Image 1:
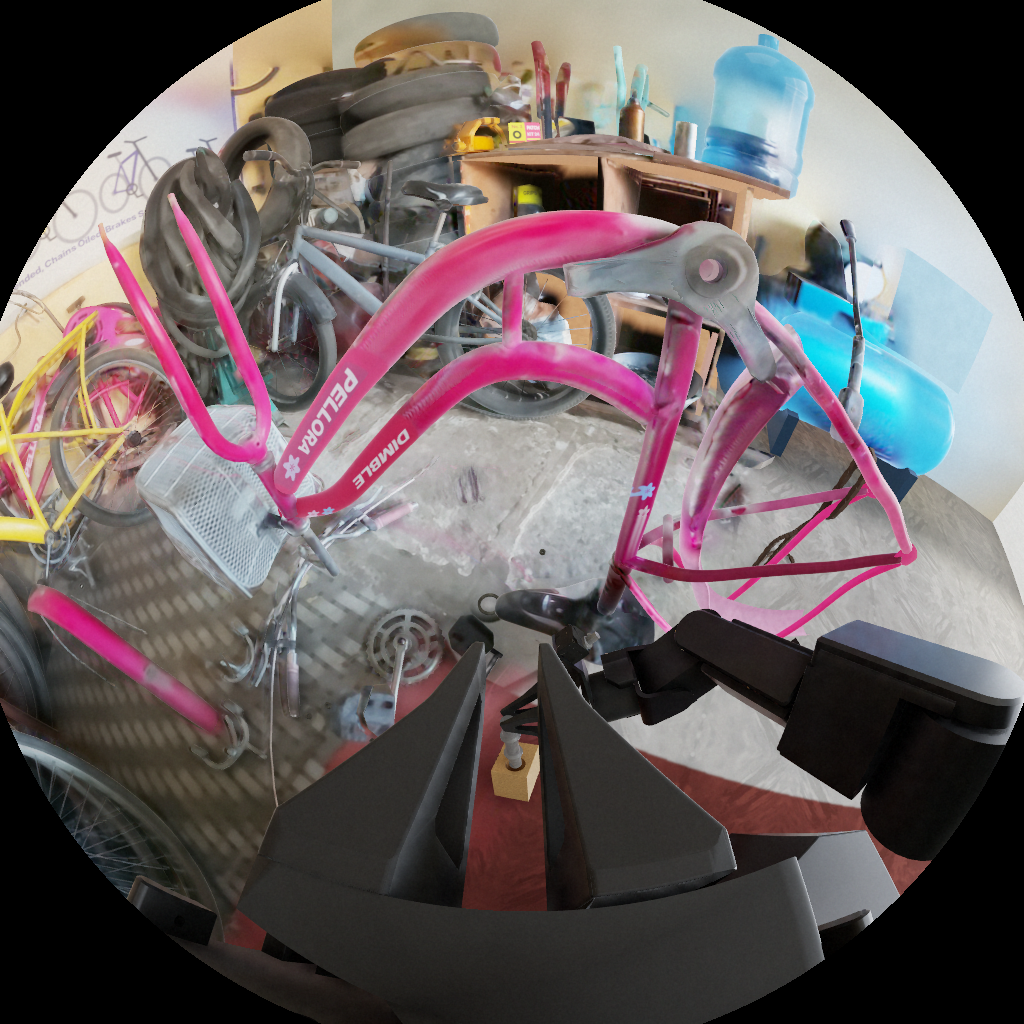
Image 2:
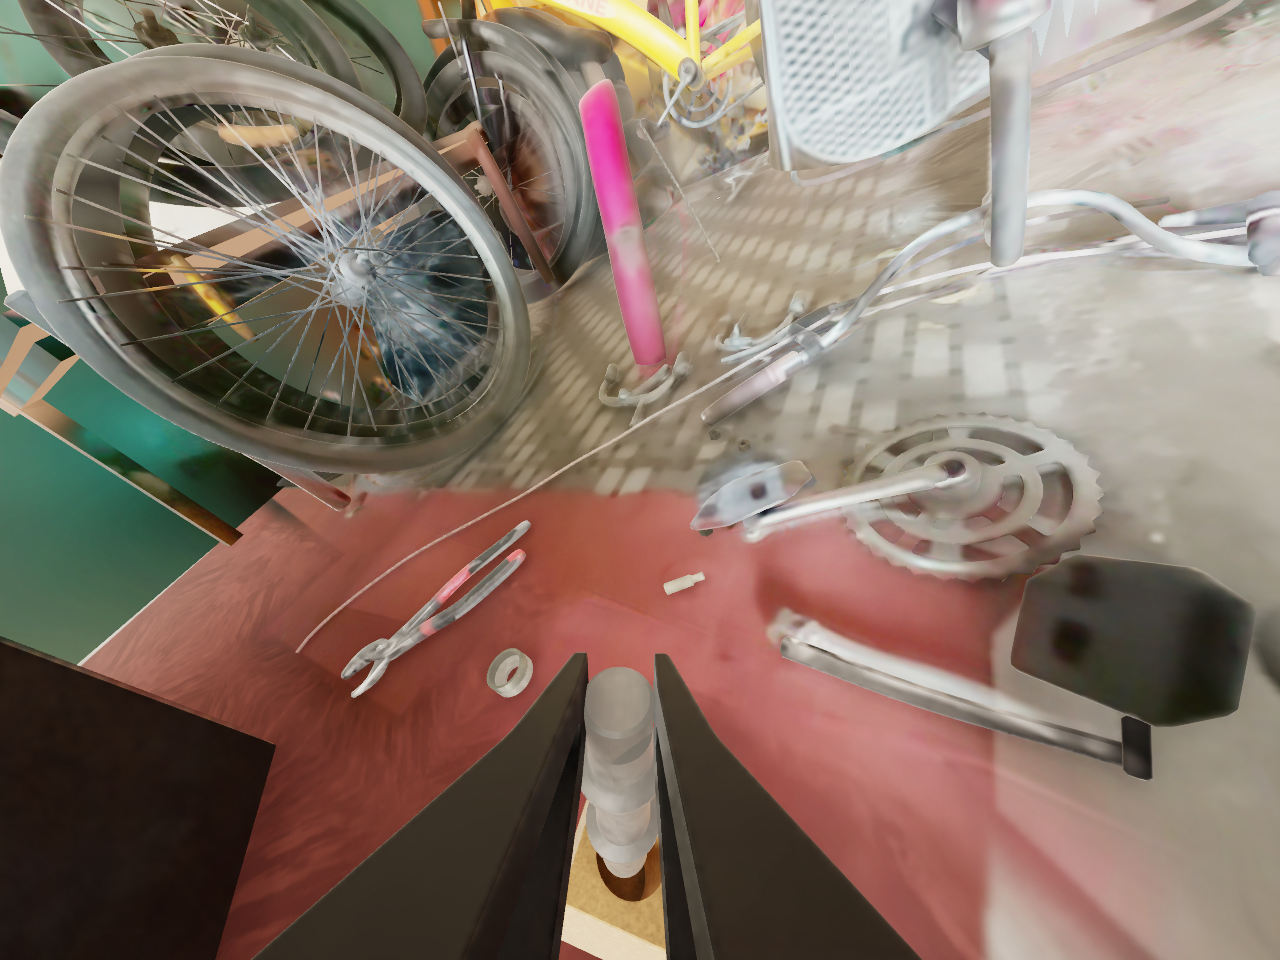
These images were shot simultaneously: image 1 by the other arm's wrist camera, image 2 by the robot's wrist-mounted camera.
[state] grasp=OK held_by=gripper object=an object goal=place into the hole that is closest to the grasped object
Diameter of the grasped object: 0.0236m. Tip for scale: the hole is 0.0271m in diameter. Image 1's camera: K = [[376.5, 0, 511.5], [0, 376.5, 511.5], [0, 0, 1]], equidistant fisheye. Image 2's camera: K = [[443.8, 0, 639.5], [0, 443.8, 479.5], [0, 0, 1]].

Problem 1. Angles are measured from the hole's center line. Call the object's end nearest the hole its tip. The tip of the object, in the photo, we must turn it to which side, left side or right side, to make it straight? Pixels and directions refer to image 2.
left
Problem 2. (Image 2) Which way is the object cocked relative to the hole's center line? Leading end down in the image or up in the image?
down
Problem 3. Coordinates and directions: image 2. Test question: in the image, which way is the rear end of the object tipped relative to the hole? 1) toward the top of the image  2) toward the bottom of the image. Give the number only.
1
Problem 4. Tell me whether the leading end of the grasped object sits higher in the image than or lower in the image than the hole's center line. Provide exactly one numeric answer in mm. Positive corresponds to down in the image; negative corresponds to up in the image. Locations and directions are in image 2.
0.7
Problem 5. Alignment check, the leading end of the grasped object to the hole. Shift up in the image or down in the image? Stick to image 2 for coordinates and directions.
up
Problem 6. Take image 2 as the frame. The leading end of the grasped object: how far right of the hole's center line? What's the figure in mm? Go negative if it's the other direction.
-4.0
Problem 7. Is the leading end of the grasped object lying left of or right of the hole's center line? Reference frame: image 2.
left
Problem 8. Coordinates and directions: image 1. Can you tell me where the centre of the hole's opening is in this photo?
(515, 764)
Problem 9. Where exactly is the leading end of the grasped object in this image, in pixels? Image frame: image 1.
(515, 763)
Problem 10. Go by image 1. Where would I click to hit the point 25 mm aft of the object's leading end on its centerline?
(513, 754)
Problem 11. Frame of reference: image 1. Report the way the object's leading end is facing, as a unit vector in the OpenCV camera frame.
[0.09, 0.91, 0.40]
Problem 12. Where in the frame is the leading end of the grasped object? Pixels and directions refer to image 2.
(624, 849)
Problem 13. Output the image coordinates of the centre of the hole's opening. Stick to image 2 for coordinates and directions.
(632, 851)
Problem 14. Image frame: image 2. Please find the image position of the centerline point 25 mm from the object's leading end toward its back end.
(623, 824)
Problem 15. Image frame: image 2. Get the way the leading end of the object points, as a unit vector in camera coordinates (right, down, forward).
[-0.01, 0.81, 0.59]
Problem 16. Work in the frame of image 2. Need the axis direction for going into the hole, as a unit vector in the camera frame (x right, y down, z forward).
[-0.23, 0.77, 0.59]
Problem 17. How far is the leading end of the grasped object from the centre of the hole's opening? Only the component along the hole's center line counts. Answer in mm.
5.7 mm
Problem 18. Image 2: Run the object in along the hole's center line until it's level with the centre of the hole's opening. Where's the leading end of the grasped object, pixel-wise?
(621, 853)
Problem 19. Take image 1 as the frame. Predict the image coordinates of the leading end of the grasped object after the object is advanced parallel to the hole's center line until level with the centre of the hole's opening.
(515, 766)
